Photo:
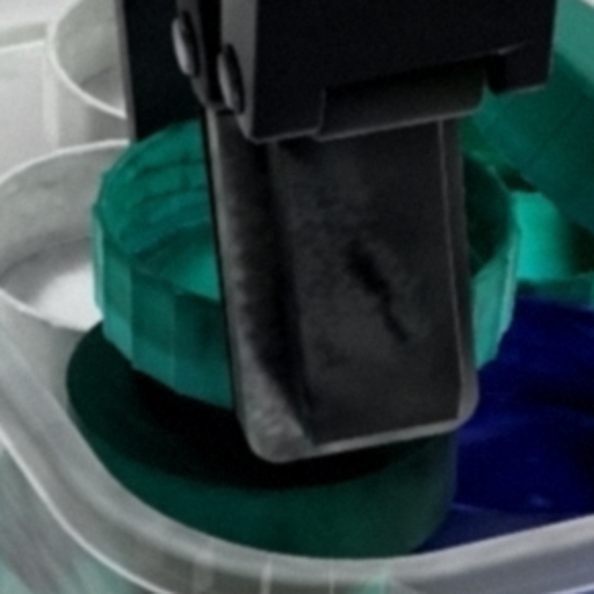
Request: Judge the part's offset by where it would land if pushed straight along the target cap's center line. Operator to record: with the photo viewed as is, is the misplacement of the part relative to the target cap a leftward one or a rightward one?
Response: Rightward

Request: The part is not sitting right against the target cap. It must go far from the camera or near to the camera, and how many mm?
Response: Near to the camera, by 5.1 mm.
